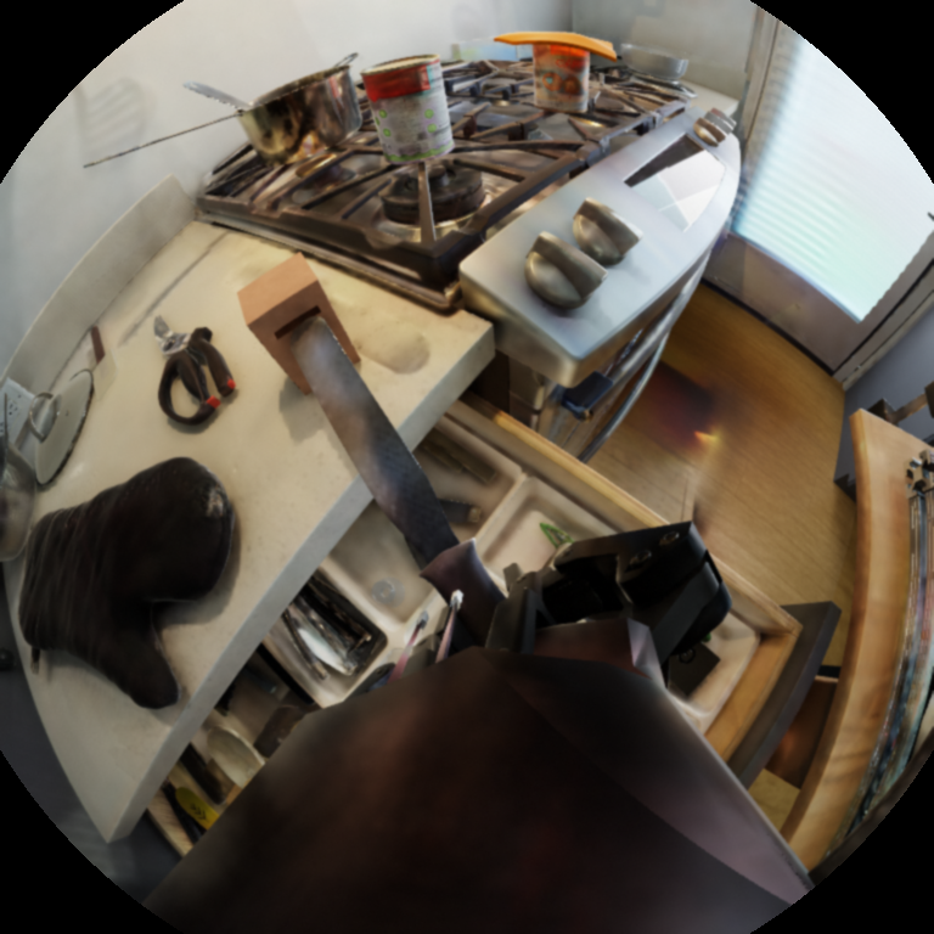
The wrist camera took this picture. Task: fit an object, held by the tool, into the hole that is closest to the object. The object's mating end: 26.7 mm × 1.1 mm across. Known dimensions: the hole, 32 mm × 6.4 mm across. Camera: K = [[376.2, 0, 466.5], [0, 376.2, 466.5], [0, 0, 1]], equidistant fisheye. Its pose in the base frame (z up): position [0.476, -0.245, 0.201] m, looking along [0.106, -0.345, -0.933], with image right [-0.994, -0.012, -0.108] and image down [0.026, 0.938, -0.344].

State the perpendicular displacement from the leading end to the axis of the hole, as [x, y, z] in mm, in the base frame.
[1.4, 1.0, 1.6]

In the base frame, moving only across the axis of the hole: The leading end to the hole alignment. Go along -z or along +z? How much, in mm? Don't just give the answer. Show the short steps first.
Move right ≈ -1.9 mm, along [-0.83, -0.55, -0.11]
Move to the far side ≈ -1.4 mm, along [0.09, 0.06, -0.99]
z: -1.9 × -0.11 + -1.4 × -0.99 = 1.6 mm
So: +z, 1.6 mm

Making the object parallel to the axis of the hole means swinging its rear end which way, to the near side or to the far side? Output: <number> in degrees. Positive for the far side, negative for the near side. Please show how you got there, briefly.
If it were straight, the object would be seen about 38° from end-on
It's seen about 49° from end-on
Its rear end leans 49 - 38 = 11° to the far side, so its leading end points to the near side
So: -11

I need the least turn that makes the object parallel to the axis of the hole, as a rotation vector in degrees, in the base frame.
[10, 6, -1]

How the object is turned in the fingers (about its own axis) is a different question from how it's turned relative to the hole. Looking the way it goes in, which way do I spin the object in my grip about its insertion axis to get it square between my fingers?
Clockwise

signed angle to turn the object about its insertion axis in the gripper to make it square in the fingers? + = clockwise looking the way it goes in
+5°

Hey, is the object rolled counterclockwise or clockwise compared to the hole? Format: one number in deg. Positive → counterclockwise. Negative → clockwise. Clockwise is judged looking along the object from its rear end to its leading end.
14

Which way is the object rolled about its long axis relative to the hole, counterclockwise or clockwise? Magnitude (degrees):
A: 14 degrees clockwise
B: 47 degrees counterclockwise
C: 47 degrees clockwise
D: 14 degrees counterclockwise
D

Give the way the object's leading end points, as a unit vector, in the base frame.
[0.57, -0.80, 0.20]
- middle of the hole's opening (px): (296, 322)
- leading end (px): (301, 324)
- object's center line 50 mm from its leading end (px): (336, 384)
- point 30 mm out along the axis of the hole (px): (311, 351)
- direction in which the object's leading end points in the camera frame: [-0.57, -0.81, 0.15]
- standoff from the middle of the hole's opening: 1.7 mm
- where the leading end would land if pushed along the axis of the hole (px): (300, 322)
